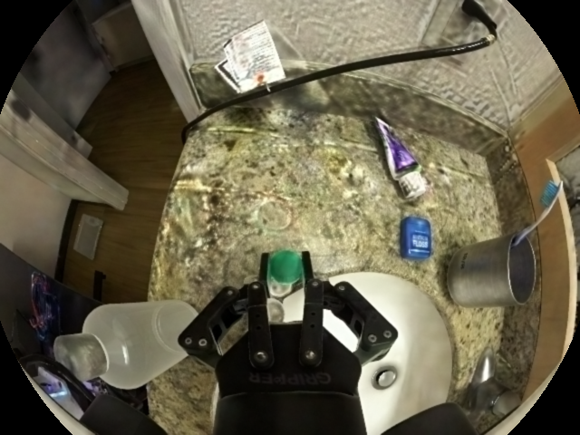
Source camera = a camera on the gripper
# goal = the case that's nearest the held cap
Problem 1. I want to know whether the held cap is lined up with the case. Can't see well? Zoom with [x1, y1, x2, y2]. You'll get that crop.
[220, 220, 320, 320]
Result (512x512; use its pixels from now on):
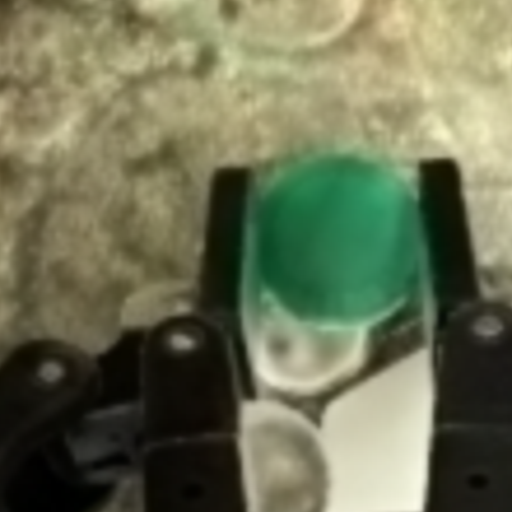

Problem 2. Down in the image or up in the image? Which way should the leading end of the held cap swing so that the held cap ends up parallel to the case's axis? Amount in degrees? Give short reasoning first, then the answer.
Leading end at (338, 245)
10 mm back along its center line: (337, 234)
If it were straight, that would be at (338, 242)
The difference has a component of 8.2 px up in the image
At about 5.74 px/mm, that's 8.2 / 5.74 = 1.4 mm
Its back end leans asin(1.4 / 10) = 8° that way, so its leading end points down in the image
So: up, 8 degrees

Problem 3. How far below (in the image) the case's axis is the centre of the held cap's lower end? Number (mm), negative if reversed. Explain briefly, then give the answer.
Leading end at (338, 245), case at (305, 327)
Gap along the axis ≈ 19.8 mm
Pushed straight on, it lands at (337, 252)
Its miss has a component of 75.7 px up in the image
Scale that way ≈ 4.98 px/mm
Offset = 75.7 / 4.98 = 15.2 mm
So: -15.2

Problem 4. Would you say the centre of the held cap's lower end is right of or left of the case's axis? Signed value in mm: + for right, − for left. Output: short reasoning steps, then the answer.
Leading end at (338, 245), case at (305, 327)
Gap along the axis ≈ 19.8 mm
Pushed straight on, it lands at (337, 252)
Its miss has a component of 31.9 px right
Scale that way ≈ 5.04 px/mm
Offset = 31.9 / 5.04 = 6.3 mm
So: 6.3

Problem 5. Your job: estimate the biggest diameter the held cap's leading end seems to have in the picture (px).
176 px

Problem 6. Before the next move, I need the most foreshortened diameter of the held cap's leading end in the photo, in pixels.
170 px

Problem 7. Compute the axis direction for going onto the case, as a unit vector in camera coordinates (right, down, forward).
[-0.02, 0.30, 0.95]

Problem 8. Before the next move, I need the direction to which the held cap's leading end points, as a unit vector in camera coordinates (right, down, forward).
[-0.01, 0.43, 0.90]
